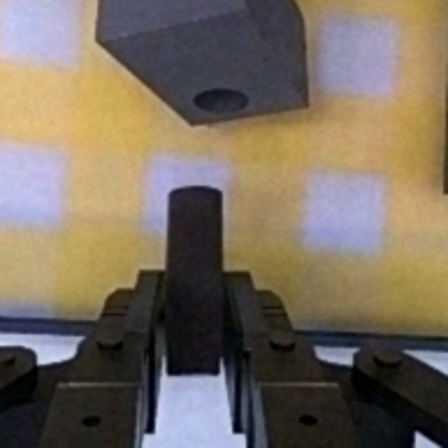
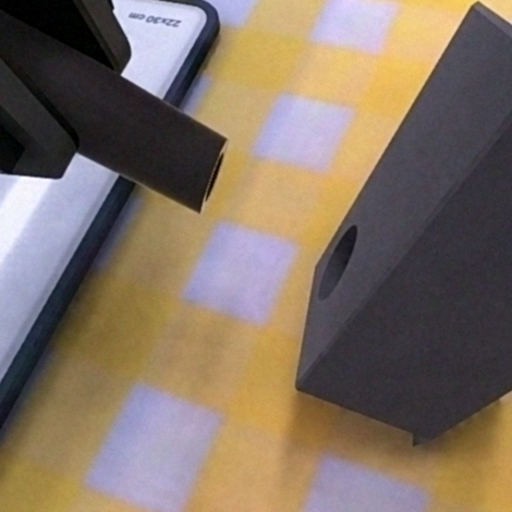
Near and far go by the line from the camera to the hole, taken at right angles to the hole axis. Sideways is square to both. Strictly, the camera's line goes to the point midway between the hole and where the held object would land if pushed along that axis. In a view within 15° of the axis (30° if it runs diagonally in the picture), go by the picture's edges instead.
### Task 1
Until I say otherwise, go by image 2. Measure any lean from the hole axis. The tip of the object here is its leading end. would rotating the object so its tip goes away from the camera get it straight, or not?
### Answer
no

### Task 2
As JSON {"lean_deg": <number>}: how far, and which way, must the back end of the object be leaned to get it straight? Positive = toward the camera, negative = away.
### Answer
{"lean_deg": -5}

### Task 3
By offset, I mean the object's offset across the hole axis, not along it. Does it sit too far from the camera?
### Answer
Yes.

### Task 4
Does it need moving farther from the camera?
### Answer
No.

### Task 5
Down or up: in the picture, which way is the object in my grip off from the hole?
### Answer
up

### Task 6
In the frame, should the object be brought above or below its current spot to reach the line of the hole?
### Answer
Below

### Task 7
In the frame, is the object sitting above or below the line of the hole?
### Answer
Above

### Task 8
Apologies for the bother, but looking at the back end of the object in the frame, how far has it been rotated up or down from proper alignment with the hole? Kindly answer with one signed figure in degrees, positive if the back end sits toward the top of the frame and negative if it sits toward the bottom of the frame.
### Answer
+2°

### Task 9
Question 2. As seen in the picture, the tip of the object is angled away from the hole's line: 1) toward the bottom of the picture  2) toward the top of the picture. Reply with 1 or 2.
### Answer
1
